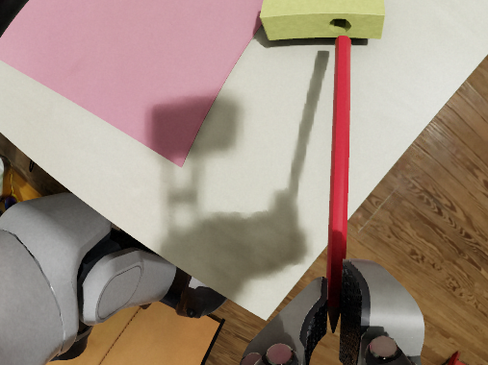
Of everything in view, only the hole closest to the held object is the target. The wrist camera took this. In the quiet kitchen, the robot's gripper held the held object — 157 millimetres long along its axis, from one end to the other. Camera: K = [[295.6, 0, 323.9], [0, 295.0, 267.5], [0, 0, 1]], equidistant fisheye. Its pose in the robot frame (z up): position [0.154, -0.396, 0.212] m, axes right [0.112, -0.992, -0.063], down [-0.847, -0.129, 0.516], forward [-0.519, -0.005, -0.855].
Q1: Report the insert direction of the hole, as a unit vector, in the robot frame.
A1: [0.88, 0.09, -0.46]
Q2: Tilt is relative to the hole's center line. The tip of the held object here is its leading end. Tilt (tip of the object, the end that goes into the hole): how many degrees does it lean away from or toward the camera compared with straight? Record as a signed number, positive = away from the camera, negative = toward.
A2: 1.6°
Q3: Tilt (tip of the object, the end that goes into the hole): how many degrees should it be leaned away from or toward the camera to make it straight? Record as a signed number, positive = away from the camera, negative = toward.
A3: -1.6°
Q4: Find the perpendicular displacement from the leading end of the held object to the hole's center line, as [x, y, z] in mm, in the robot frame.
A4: [0.6, 2.1, 1.5]
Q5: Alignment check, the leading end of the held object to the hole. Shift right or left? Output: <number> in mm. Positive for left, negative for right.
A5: 2.1
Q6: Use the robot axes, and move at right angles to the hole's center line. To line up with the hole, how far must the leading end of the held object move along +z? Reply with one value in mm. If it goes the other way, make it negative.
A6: 1.5
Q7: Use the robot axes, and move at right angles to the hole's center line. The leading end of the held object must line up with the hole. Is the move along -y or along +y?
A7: +y
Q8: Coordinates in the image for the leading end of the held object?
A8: (343, 39)
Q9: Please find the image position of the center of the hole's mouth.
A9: (339, 25)
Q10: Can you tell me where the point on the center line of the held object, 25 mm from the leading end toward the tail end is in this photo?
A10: (342, 72)
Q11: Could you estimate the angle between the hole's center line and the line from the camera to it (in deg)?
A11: 46.5
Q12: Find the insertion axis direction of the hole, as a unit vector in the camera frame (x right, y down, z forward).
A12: [0.04, -1.00, -0.06]
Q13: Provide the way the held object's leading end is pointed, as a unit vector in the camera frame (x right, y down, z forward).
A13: [0.04, -1.00, -0.03]
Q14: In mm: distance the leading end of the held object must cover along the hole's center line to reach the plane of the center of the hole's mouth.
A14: 10.2 mm
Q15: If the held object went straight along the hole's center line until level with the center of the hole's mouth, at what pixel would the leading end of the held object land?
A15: (343, 27)
